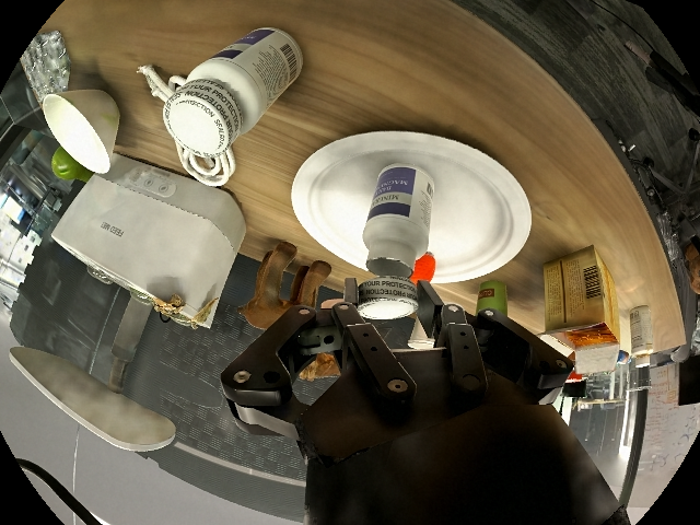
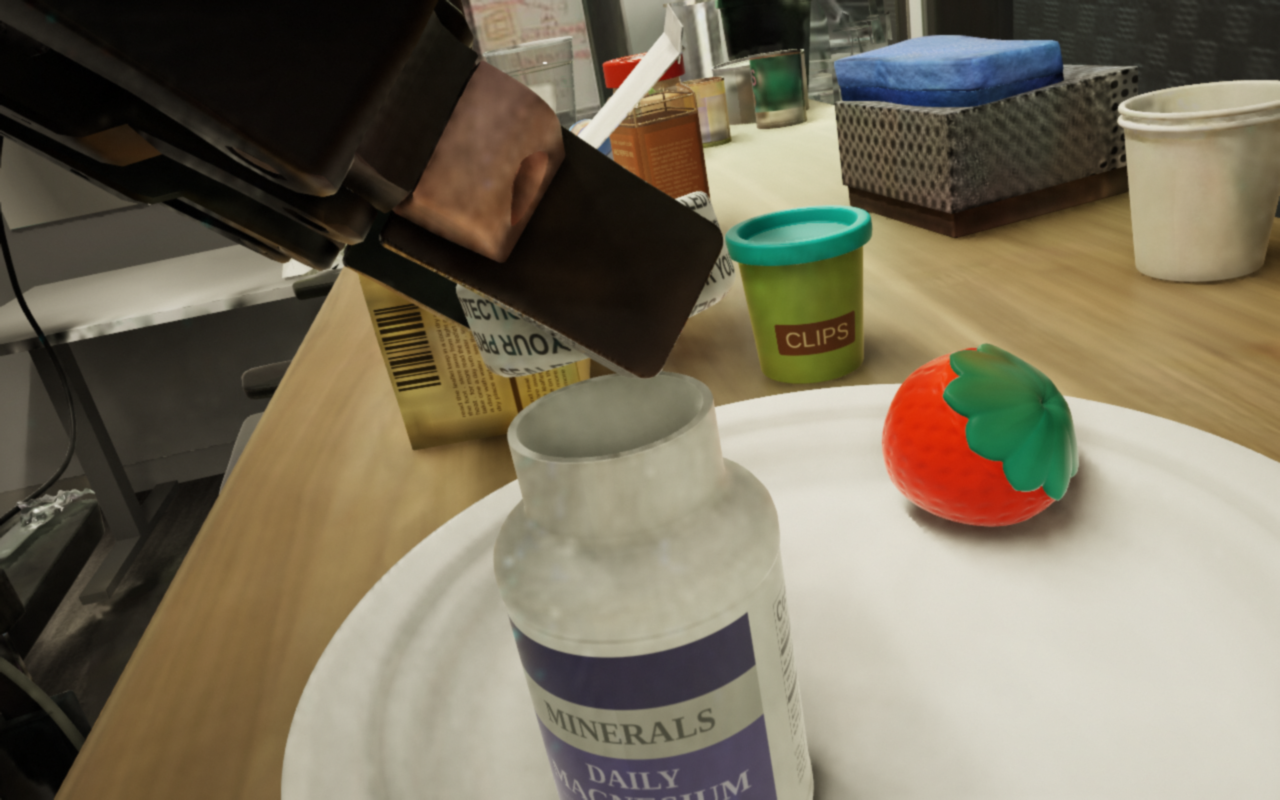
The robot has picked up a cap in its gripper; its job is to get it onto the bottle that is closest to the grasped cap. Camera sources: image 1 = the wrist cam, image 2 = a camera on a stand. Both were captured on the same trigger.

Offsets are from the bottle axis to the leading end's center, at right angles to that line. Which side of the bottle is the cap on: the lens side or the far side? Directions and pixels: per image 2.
the far side
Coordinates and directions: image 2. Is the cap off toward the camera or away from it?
away
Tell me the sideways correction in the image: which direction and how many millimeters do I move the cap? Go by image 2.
Left, 3.3 mm
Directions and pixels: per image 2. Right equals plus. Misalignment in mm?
3.3 mm
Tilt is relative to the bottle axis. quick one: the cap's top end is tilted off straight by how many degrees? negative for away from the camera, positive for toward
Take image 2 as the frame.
-12°
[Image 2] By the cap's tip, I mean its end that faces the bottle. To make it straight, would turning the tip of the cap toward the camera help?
No
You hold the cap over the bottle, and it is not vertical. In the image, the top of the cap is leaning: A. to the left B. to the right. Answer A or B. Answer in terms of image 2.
A
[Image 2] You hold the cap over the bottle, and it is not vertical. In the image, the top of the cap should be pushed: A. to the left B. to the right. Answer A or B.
B
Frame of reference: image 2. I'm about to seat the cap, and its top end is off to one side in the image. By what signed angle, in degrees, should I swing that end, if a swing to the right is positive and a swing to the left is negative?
9°
